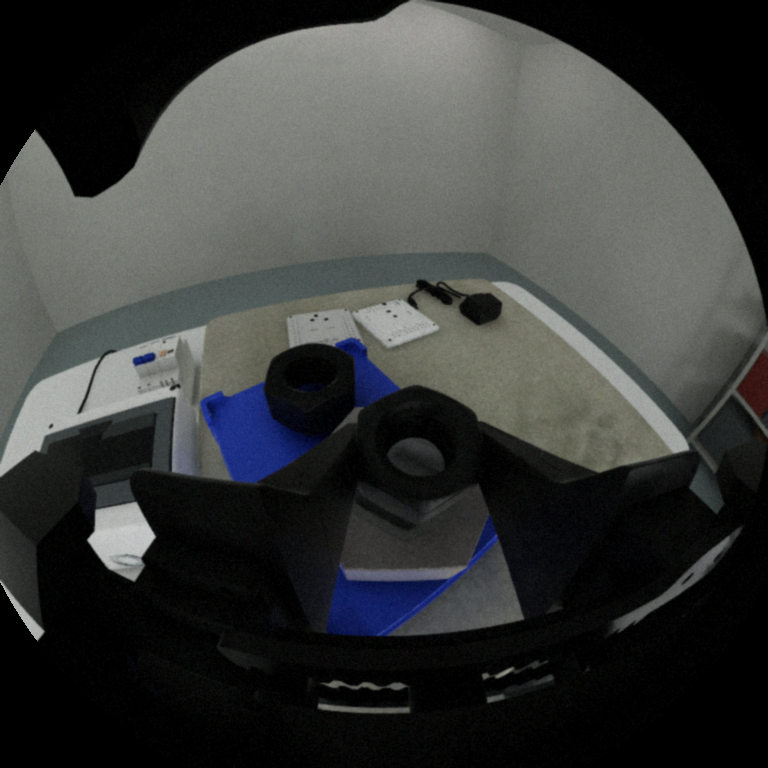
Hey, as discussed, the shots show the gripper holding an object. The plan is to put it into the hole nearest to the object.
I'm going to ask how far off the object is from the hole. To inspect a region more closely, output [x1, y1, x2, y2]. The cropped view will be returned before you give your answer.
[310, 380, 510, 580]
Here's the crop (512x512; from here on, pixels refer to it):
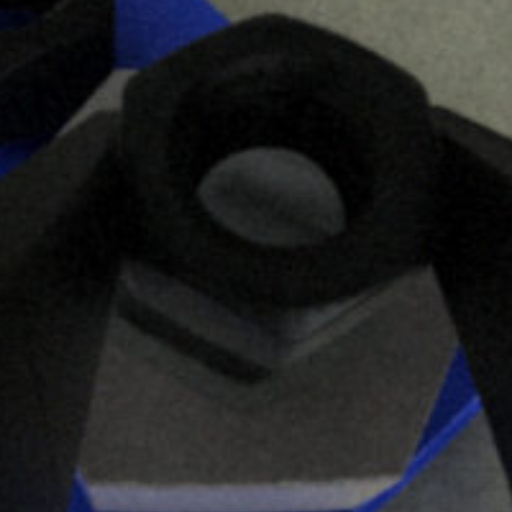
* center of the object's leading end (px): (265, 224)
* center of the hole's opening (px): (240, 252)
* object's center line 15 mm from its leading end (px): (275, 188)
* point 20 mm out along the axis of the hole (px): (256, 194)
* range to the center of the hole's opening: 13.9 cm
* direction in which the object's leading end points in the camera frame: [0.00, 0.58, 0.81]
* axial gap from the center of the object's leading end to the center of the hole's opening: 19 mm
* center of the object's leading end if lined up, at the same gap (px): (255, 198)
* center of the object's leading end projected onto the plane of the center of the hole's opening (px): (248, 276)

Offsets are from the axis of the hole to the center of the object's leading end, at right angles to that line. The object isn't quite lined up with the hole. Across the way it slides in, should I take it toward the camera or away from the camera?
away

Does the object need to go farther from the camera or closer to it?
Farther from the camera, by 4 mm.

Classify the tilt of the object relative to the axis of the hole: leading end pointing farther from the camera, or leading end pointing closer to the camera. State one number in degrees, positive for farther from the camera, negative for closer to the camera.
11

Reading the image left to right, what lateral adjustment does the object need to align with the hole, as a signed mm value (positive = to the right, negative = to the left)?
-3 mm

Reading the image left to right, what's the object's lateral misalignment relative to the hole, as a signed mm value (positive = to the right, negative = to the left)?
+3 mm
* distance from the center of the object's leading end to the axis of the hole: 5 mm
